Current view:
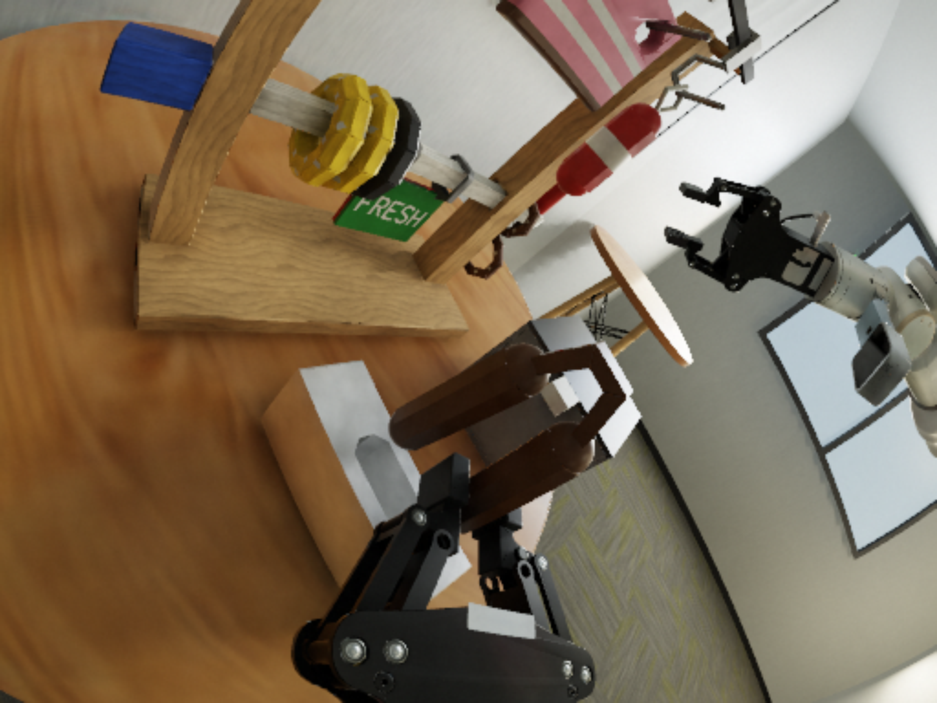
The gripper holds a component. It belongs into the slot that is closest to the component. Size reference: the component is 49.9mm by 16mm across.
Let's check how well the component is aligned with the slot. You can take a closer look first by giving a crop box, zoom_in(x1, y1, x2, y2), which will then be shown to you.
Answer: zoom_in(270, 290, 670, 690)
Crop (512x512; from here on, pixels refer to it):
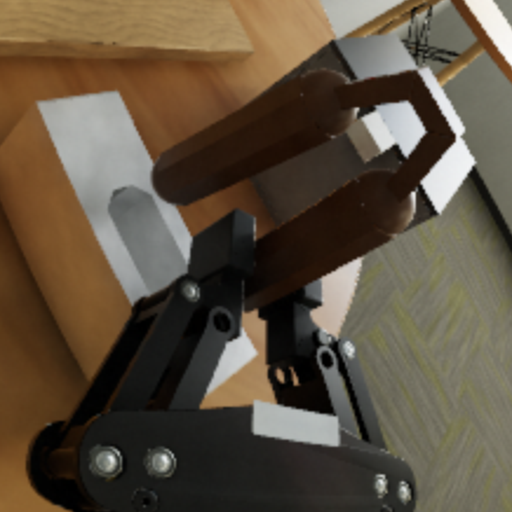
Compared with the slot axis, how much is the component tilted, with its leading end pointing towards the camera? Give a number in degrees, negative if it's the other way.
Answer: 2
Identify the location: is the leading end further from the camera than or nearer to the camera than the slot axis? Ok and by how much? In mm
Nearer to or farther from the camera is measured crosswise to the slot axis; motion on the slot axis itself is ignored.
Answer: Further, 7.8 mm
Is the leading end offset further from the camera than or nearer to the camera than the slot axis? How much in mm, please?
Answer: Further, 7.8 mm
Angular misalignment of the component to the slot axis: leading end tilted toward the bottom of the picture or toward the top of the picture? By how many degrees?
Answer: Up, 1°
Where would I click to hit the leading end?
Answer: (190, 240)
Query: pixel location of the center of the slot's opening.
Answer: (163, 266)
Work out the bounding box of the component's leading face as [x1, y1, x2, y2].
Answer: [149, 174, 231, 306]
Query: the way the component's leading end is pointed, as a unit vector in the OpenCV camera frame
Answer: [-0.70, 0.51, 0.50]
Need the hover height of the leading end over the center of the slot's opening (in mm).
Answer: 6.8 mm
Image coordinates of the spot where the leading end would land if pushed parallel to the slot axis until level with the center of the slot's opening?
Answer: (176, 248)
